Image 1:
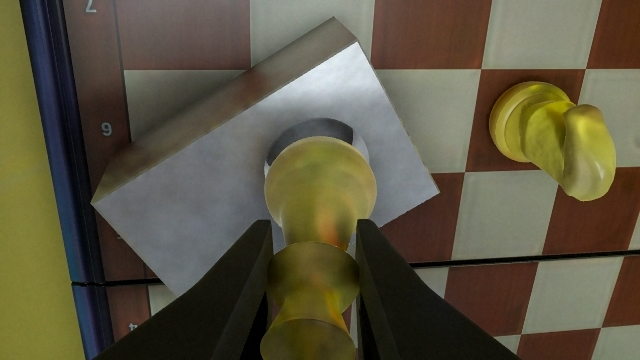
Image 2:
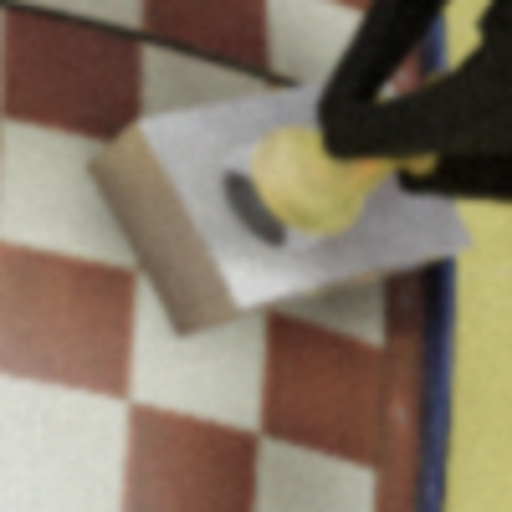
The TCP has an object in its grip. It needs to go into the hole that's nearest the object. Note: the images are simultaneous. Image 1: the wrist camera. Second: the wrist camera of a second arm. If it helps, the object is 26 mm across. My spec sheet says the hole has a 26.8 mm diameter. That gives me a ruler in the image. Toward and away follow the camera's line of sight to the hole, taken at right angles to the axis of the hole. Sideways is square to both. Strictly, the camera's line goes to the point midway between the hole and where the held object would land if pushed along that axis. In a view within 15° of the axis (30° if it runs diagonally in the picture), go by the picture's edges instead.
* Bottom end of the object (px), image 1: (321, 179)
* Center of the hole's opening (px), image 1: (317, 168)
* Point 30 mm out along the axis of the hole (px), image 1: (339, 227)
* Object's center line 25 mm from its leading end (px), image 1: (315, 248)
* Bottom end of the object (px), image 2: (294, 188)
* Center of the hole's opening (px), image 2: (276, 195)
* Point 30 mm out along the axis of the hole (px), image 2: (346, 157)
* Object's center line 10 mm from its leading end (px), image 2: (323, 172)
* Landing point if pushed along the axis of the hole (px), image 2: (277, 197)
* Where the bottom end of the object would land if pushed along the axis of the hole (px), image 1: (316, 166)
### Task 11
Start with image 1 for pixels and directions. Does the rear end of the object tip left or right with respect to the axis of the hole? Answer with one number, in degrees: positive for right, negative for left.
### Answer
-14
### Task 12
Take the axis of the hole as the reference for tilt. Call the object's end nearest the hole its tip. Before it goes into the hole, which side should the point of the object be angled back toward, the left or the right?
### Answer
It should be angled back toward the left.
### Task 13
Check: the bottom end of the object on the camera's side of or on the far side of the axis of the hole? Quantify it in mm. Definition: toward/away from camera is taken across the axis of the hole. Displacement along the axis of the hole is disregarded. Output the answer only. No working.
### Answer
0.4 mm to the camera's side
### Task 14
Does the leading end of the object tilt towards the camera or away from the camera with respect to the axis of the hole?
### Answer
Towards
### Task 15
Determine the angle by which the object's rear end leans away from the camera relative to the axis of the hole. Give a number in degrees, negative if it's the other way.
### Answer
5
